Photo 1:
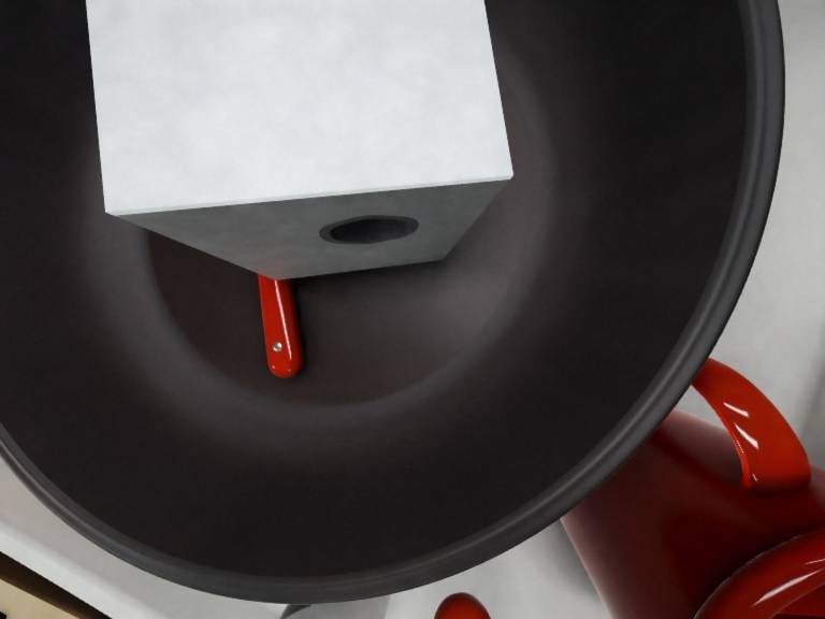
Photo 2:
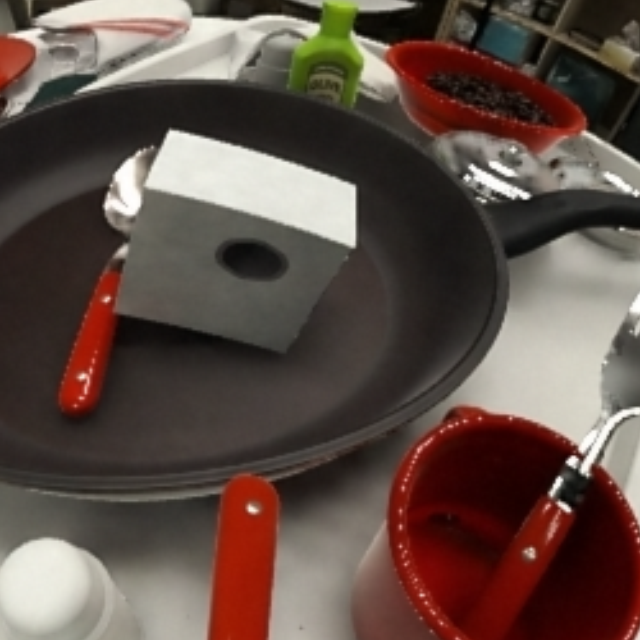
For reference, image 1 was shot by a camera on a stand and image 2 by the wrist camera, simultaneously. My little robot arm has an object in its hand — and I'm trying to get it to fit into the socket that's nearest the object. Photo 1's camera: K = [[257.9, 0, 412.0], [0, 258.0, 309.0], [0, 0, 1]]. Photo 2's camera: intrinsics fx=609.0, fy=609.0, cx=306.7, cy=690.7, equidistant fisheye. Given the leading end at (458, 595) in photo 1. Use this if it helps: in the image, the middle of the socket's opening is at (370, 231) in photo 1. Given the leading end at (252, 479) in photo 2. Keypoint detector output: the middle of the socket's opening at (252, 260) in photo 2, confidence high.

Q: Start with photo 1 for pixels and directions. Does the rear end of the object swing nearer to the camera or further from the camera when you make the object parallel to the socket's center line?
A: Further
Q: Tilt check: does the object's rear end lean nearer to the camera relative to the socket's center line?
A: Yes
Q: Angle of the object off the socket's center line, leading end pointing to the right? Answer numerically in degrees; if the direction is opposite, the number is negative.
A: 3.2
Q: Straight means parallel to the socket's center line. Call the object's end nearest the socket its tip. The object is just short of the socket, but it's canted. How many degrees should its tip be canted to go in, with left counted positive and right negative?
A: +3.2°
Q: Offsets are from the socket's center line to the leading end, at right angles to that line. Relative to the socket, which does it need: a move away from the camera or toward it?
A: away
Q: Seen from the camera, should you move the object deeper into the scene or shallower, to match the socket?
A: Deeper
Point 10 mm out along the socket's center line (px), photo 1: (375, 264)
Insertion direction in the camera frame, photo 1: [-0.14, -0.99, 0.05]
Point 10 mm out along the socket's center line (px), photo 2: (249, 275)
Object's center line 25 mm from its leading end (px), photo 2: (246, 541)
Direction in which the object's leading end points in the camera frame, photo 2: [0.01, -0.90, 0.44]
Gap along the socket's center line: 104.9 mm
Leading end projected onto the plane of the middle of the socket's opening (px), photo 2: (278, 263)
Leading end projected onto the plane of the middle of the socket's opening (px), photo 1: (404, 224)
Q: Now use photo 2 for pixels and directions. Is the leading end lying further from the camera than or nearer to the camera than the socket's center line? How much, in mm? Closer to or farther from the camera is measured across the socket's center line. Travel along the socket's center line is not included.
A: 0.0 mm
